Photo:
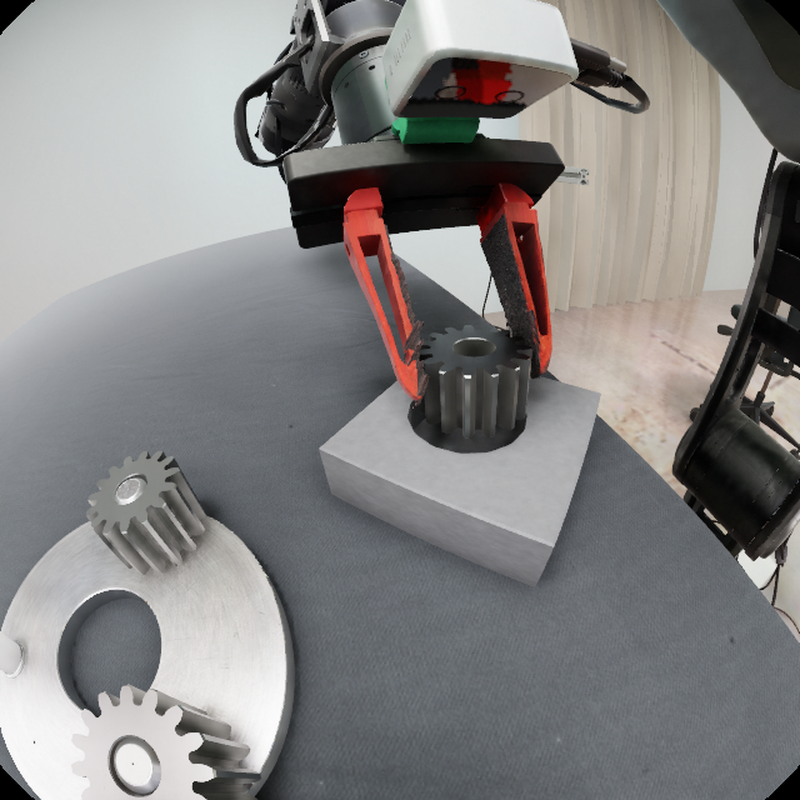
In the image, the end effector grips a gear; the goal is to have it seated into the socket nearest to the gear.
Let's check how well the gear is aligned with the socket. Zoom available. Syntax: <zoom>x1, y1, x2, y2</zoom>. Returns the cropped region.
<zoom>360, 260, 570, 470</zoom>
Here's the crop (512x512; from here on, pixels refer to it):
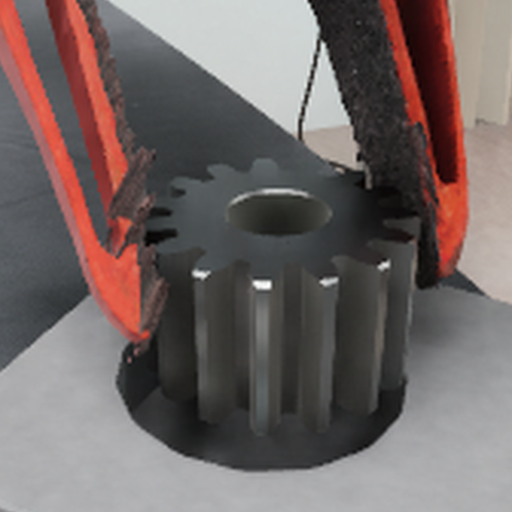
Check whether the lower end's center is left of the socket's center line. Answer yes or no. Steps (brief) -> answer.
Lower end at x=277, y=353, socket at x=262, y=371
Gap along the axis ≈ 1.9 mm
Pushed straight in, it lands at x=276, y=362
Its miss has a component of 13.4 px right
Scale that way ≈ 6.15 px/mm
Offset = 13.4 / 6.15 = 2.2 mm
Final answer: no
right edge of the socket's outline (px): x=407, y=379
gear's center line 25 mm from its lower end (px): x=277, y=213
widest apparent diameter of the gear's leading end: 260 px
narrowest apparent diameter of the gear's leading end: 150 px
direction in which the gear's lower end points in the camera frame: [0.10, 0.83, 0.55]
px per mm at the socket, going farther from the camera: 3.7
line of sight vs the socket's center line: 53 degrees
